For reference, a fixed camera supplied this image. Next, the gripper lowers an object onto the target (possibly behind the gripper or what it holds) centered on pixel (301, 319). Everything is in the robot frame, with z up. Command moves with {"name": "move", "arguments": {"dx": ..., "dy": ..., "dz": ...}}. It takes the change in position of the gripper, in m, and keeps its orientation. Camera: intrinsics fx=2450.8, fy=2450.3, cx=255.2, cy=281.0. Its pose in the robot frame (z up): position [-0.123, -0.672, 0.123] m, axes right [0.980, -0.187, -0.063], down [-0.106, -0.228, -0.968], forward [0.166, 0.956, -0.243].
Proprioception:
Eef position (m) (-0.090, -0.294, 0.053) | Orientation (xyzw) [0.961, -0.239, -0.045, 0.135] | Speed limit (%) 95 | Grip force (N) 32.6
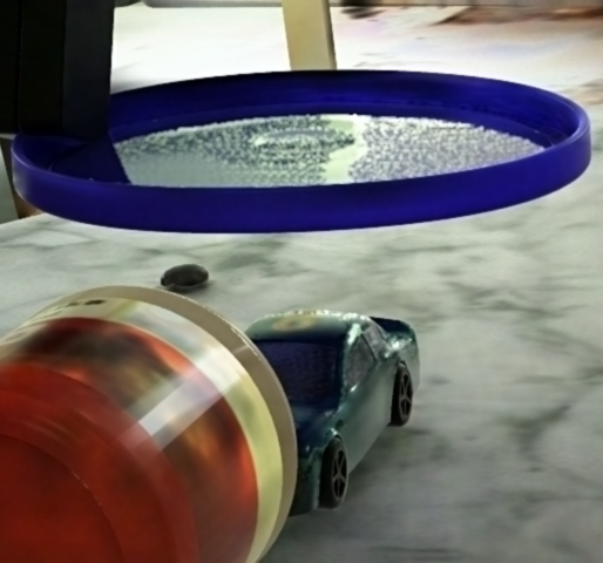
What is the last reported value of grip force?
32.6 N

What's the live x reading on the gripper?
-0.090 m

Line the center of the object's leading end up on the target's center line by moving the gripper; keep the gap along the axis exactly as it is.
{"name": "move", "arguments": {"dx": -0.001, "dy": 0.001, "dz": 0.000}}
